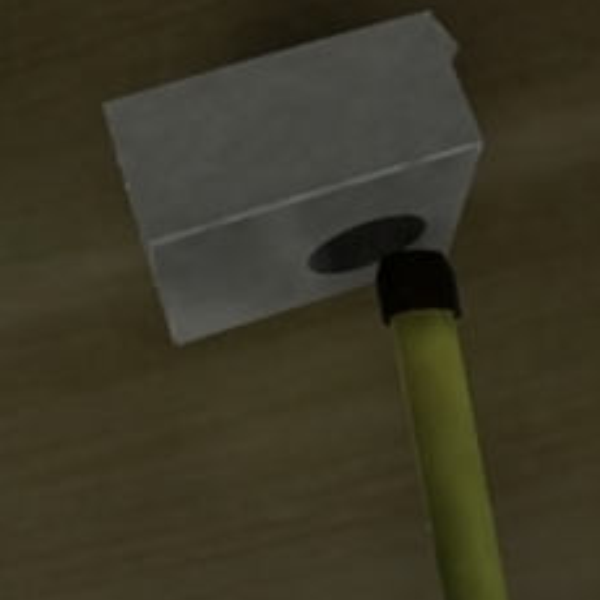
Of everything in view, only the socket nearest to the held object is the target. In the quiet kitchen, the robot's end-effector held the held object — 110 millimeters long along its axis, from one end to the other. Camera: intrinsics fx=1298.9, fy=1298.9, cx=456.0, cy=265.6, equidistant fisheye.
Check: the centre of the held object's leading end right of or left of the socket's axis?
right
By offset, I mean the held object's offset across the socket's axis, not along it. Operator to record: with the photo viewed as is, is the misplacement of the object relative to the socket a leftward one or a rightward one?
Rightward
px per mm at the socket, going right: 7.1
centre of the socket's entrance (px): (366, 245)
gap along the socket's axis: 3.4 mm
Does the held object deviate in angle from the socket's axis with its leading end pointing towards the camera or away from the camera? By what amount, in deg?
towards, 1°
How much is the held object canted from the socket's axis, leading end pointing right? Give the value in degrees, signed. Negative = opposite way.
+15
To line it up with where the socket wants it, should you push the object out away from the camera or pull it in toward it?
Pull in
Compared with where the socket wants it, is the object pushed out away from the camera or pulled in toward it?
Pushed out
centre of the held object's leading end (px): (412, 259)
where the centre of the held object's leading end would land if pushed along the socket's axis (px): (404, 238)
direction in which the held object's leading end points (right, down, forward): [-0.10, -0.96, 0.27]
